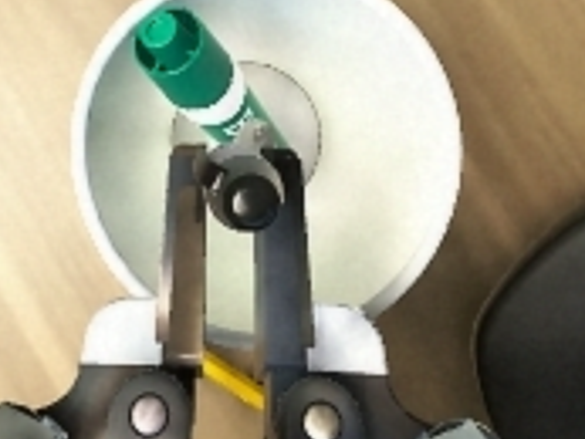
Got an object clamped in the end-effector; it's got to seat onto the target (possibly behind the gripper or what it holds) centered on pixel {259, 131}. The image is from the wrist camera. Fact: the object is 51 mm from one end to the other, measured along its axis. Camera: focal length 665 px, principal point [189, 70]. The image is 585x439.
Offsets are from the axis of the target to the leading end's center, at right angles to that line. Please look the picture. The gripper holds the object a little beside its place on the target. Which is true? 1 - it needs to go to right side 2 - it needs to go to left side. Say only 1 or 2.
1

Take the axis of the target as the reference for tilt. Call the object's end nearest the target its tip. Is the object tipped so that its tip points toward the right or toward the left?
Its tip points toward the left.

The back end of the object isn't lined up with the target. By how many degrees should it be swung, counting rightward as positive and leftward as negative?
-2°

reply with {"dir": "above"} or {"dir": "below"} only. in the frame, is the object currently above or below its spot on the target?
{"dir": "below"}

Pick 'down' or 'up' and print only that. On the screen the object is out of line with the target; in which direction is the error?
down

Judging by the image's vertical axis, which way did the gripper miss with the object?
Down
